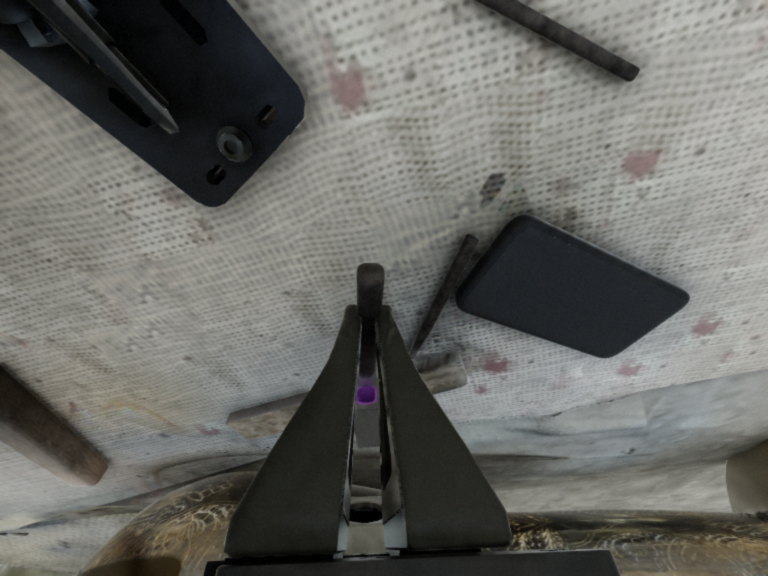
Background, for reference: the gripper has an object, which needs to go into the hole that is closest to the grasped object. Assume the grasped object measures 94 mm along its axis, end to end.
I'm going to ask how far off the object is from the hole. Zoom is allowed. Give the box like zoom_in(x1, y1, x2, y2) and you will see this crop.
zoom_in(330, 330, 430, 430)
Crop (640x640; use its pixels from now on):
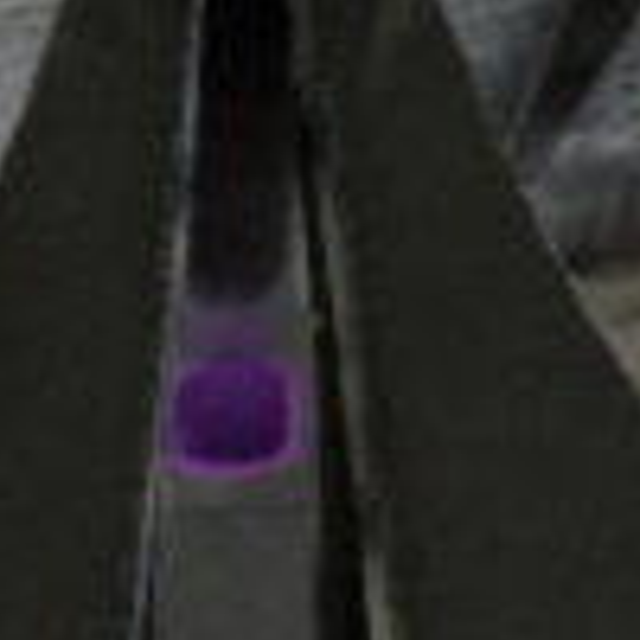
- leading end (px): (227,353)
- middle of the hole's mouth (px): (232,413)
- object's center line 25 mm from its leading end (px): (232,228)
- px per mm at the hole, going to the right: 11.5
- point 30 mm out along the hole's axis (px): (202,197)
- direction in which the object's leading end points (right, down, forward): [-0.06, 0.63, 0.77]
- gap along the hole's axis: 5 mm
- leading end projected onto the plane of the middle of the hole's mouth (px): (231,385)
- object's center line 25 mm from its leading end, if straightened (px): (202,169)
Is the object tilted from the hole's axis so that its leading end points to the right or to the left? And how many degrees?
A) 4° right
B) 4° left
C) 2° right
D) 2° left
B
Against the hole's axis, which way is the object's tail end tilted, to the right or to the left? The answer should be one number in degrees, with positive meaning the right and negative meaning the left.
4
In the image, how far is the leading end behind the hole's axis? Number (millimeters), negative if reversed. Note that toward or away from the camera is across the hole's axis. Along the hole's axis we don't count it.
3
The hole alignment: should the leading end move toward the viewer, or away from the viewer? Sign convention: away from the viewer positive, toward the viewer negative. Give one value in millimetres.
-3
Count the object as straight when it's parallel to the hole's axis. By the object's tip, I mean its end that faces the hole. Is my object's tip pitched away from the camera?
Yes.
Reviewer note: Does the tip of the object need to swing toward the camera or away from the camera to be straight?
The tip needs to swing 13° toward the camera.
